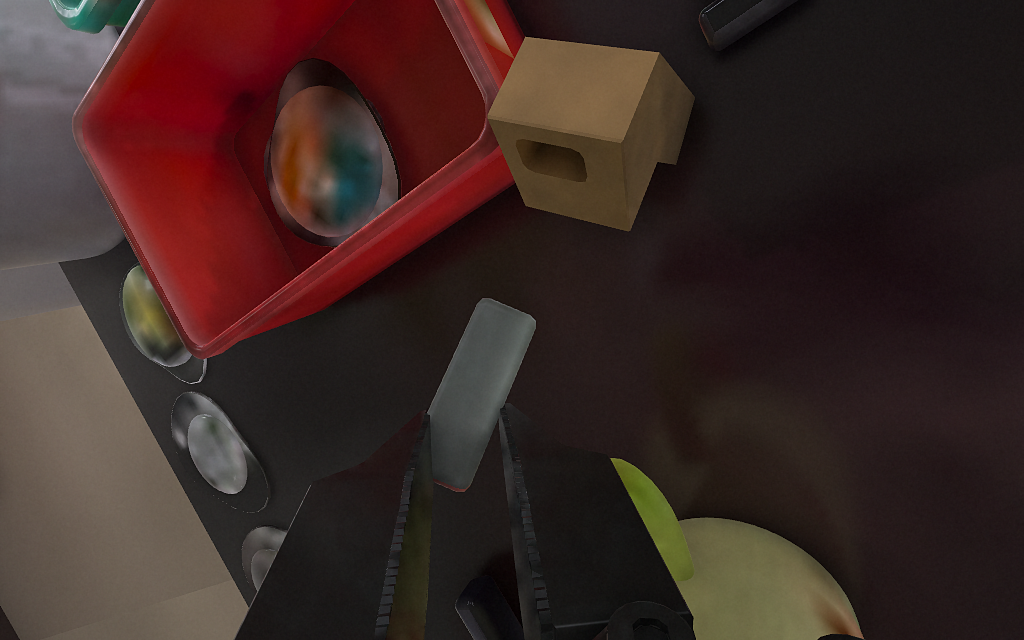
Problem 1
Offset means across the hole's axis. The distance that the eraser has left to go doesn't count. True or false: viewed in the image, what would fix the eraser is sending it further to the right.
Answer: False

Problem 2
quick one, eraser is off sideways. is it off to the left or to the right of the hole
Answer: to the right

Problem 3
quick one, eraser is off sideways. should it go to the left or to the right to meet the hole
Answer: to the left

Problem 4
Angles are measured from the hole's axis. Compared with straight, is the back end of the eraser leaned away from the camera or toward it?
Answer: Toward the camera

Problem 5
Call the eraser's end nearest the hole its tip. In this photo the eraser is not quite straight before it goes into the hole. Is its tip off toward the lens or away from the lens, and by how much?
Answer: Away from the lens, 4°

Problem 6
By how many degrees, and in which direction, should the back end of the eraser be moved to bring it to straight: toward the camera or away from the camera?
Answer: 4°, away from the camera

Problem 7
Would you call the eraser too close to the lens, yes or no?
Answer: No

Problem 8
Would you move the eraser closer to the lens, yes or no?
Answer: Yes

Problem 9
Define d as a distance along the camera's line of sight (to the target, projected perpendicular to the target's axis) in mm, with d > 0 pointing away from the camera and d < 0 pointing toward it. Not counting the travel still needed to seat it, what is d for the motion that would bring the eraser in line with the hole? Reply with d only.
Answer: -7.5
